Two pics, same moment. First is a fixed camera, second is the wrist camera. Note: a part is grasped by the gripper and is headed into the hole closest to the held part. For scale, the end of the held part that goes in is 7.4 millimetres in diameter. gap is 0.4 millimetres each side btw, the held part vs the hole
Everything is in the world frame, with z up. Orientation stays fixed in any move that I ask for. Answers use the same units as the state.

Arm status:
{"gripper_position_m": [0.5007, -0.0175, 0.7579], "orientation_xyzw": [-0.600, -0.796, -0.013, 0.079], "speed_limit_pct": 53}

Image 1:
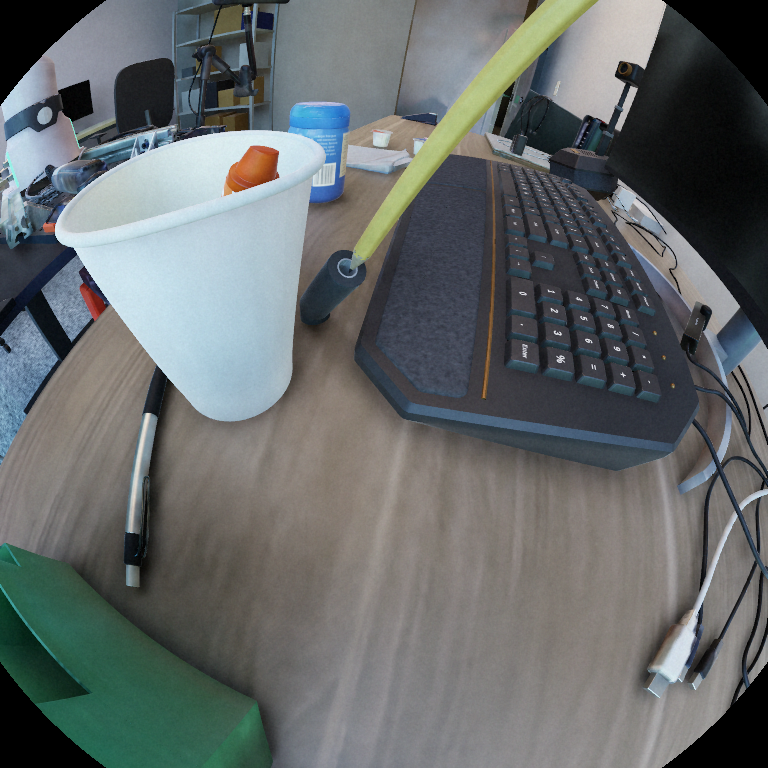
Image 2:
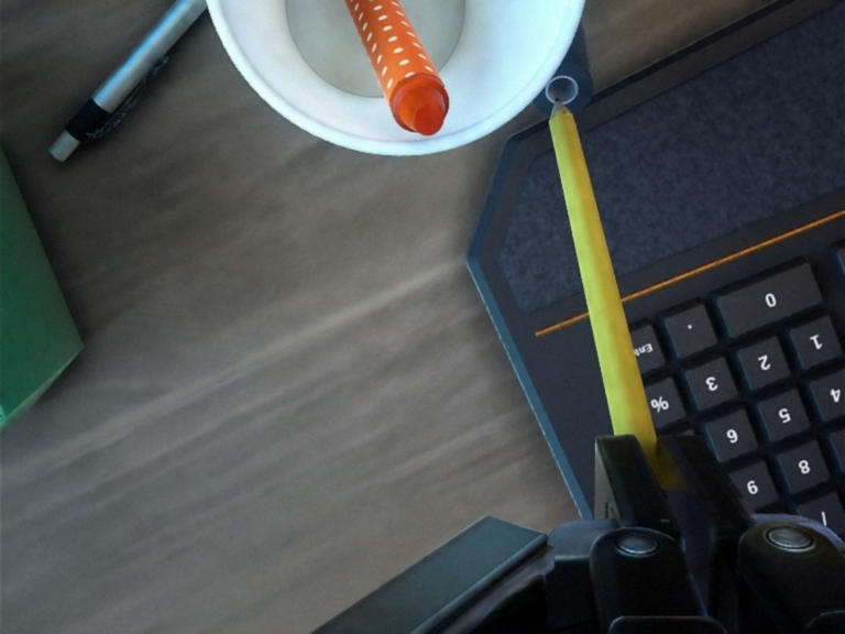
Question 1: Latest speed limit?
53%
